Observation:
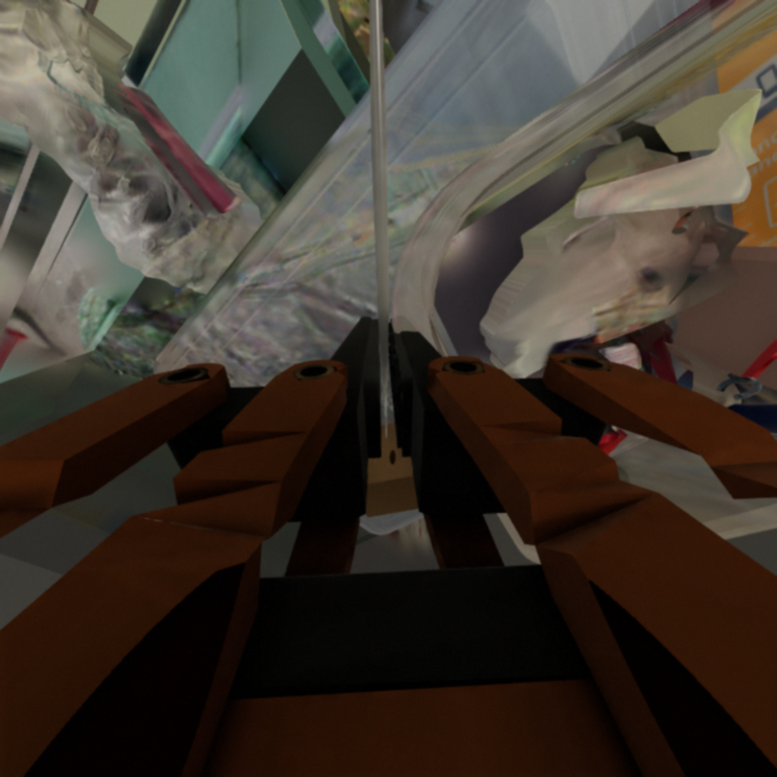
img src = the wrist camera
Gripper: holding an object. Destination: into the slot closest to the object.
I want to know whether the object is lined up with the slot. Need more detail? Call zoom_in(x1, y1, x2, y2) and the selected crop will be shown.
zoom_in(320, 370, 430, 480)
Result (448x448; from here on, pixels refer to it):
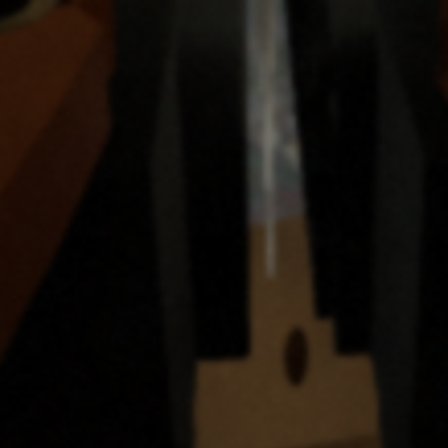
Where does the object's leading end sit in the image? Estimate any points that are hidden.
(271, 279)
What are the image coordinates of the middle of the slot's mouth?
(296, 355)
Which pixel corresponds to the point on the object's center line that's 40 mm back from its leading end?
(265, 25)
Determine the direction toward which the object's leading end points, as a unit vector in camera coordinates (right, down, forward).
[0.01, 0.82, 0.57]
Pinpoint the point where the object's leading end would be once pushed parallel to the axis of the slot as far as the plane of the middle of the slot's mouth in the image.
(294, 341)
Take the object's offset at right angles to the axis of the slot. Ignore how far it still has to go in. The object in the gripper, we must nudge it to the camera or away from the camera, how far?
To the camera, 2.3 mm.
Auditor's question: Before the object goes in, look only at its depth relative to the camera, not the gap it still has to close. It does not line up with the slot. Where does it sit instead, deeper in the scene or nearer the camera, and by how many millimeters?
Deeper in the scene, 2.3 mm
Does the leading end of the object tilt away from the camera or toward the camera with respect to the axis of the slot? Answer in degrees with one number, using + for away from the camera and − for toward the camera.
-4
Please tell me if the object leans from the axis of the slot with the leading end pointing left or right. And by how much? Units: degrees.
left, 14 degrees
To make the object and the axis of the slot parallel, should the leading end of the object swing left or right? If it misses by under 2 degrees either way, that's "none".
right
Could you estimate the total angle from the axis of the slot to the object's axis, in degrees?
14 degrees
